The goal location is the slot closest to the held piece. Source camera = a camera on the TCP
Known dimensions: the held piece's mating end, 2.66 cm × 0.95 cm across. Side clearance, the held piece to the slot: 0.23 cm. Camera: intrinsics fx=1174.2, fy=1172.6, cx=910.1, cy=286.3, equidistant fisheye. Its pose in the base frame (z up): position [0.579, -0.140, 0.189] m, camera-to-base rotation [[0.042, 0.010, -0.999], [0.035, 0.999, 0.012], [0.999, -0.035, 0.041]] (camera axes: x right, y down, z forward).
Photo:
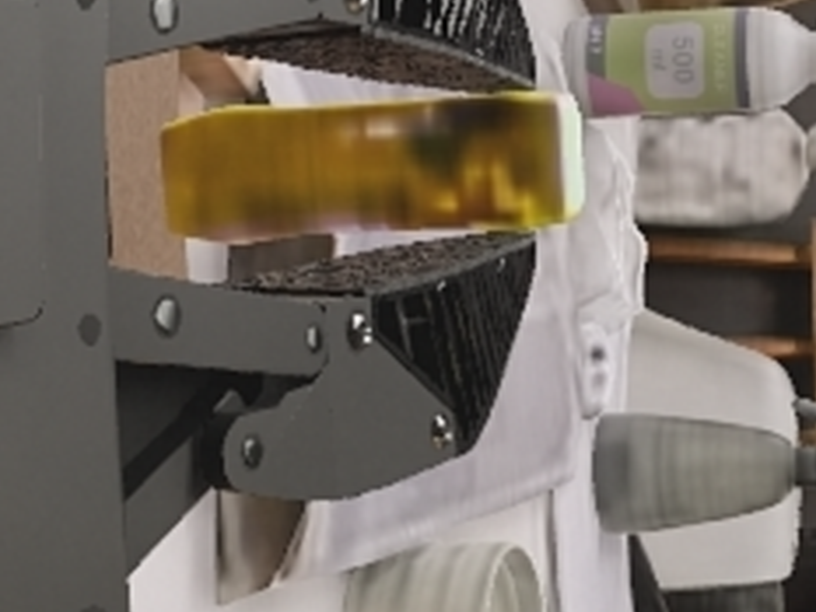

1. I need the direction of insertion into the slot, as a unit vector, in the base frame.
[0.00, 0.00, -1.00]
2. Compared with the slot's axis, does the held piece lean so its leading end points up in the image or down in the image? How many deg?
up, 1 degree
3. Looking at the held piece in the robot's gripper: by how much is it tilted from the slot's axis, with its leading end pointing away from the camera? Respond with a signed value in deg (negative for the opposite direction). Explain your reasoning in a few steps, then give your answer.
Leading end at [173, 179]
50 mm back along its center line: [365, 167]
If it were straight, that would be at [388, 162]
The difference has a component of 19.6 px towards the camera
At about 2.08 px/mm, that's 19.6 / 2.08 = 9.4 mm
Its tail end leans asin(9.4 / 50) = 11° that way, so its leading end points away from the camera
=> 11
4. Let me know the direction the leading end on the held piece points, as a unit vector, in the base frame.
[-0.19, -0.03, -0.98]
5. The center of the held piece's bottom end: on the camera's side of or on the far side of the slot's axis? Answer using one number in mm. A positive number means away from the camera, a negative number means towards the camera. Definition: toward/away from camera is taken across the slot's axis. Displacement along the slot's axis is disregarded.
1.6
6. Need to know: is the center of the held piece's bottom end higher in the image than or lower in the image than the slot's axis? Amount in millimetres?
higher, 0.6 mm
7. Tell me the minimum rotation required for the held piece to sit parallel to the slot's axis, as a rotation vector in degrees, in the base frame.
[2, -11, 0]
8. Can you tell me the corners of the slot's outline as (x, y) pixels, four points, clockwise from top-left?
[67, 114], [105, 114], [113, 261], [75, 268]
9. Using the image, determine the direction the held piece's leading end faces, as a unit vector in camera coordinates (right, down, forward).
[-0.99, 0.00, 0.14]
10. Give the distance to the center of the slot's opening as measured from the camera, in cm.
26.3 cm
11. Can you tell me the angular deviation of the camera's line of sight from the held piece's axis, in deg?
46 degrees
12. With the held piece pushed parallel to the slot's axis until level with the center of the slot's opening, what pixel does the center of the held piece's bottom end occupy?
[94, 186]
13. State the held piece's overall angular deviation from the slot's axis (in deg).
11 degrees
